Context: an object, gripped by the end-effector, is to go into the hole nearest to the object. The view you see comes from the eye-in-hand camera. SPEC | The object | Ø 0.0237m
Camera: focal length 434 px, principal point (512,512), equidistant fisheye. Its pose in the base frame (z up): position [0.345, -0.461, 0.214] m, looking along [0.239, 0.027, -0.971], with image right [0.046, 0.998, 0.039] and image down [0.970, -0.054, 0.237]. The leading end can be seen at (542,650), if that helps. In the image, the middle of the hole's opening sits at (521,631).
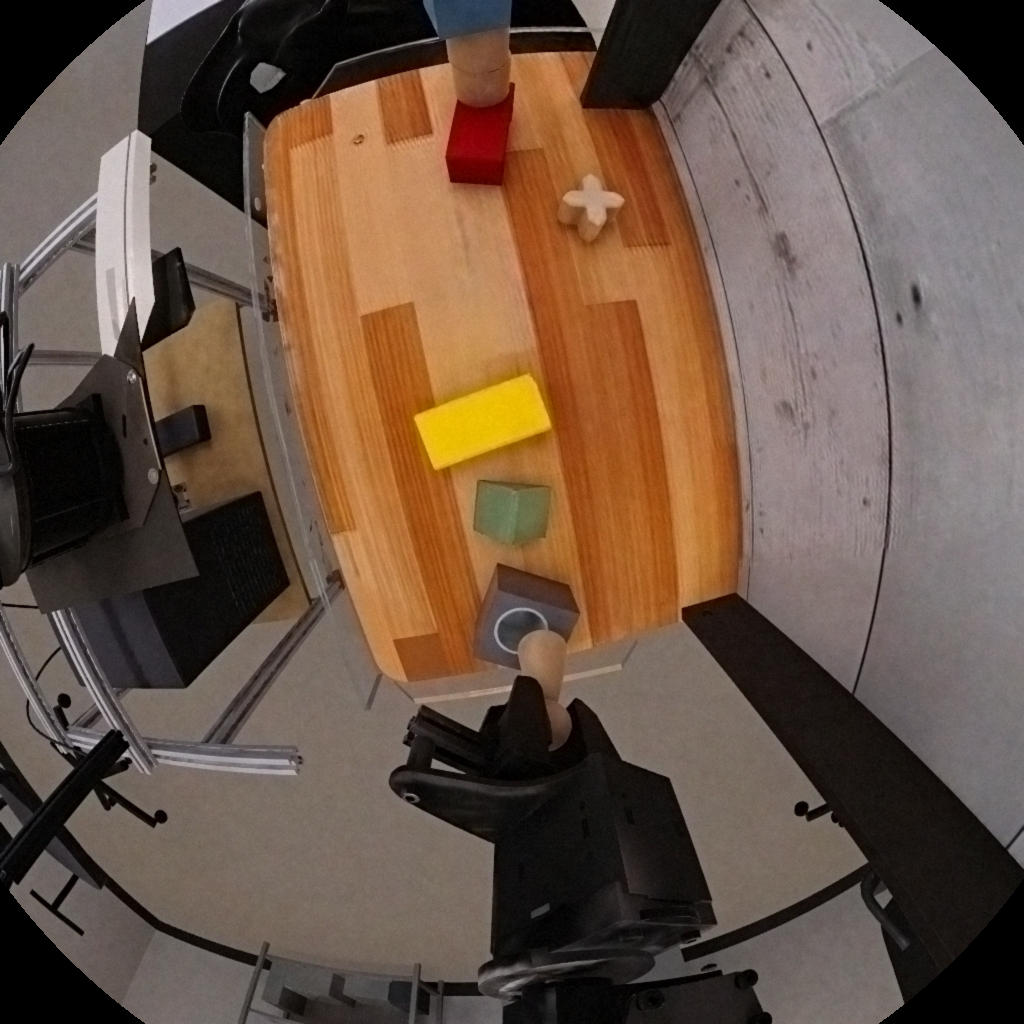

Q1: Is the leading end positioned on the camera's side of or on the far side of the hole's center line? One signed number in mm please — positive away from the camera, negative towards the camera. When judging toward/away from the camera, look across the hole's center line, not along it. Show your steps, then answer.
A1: Leading end at (542,650), hole at (521,631)
Gap along the axis ≈ 18.2 mm
Pushed straight in, it lands at (538,631)
Its miss has a component of 2.7 px away from the camera
Scale that way ≈ 1.67 px/mm
Offset = 2.7 / 1.67 = 1.6 mm
Answer: 1.6

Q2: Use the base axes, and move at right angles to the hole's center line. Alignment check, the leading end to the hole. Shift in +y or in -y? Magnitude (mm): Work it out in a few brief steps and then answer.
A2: Move right ≈ -8.8 mm, along [-0.10, 0.99, 0.00]
Move away from the camera ≈ -1.6 mm, along [0.99, 0.10, 0.00]
y: -8.8 × 0.99 + -1.6 × 0.1 = -8.9 mm
Answer: -y, 8.9 mm

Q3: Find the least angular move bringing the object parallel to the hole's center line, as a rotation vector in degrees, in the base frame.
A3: [-5, -3, 0]

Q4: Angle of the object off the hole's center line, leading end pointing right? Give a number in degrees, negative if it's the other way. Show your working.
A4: Leading end at (542,650)
30 mm back along its center line: (544,691)
If it were straight, that would be at (549,687)
The difference has a component of 6.2 px left
At about 2.4 px/mm, that's 6.2 / 2.4 = 2.6 mm
Its rear end leans asin(2.6 / 30) = 5° that way, so its leading end points right
Answer: 5

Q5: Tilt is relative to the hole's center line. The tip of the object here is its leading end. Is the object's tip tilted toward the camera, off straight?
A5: Yes.

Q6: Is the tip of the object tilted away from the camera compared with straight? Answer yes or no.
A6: no

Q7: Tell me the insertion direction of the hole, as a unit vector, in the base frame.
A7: [0.00, 0.00, -1.00]

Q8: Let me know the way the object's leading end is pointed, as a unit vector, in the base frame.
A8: [-0.06, 0.08, -0.99]
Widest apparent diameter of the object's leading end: 50 px
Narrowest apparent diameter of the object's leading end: 40 px
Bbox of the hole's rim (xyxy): [497, 610, 545, 651]
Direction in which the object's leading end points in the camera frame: [0.04, -0.30, 0.95]
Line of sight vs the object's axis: 36°
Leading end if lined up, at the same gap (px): (523,650)
